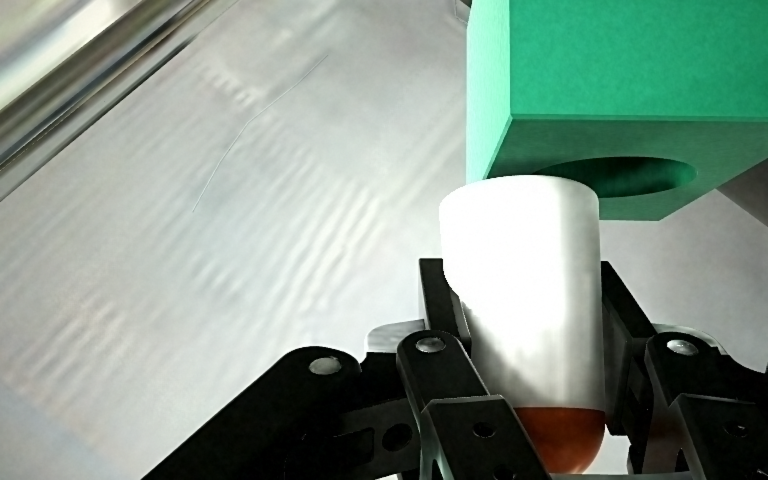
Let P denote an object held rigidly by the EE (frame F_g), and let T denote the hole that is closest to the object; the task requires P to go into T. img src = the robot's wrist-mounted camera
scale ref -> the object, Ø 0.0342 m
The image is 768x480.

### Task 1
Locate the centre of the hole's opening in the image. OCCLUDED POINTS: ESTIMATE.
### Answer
(609, 179)
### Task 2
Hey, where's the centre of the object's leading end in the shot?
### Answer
(517, 204)
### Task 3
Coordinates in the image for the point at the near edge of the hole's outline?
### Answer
(614, 156)
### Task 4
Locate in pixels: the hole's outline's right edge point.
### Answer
(696, 176)
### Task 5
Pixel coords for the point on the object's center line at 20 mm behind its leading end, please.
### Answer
(522, 292)
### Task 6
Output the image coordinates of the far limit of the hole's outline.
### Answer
(605, 197)
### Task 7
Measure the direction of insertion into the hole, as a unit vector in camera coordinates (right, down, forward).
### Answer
[0.02, -0.99, 0.17]
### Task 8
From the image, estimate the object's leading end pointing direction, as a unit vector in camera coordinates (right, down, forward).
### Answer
[0.00, -0.95, 0.31]
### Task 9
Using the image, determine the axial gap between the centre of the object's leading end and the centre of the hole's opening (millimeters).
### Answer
5 mm
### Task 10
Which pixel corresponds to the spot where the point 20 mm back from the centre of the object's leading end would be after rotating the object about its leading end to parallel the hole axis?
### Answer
(518, 295)
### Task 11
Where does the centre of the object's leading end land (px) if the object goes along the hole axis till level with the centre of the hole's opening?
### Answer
(517, 182)
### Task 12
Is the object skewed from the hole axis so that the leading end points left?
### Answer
yes
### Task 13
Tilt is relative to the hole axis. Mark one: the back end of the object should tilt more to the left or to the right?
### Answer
left
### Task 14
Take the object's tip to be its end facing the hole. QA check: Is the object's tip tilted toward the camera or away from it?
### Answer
The tip is tilted 8° away from the camera.
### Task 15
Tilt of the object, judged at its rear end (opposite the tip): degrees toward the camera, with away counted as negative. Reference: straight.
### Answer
8°
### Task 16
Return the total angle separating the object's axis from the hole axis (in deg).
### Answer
8°
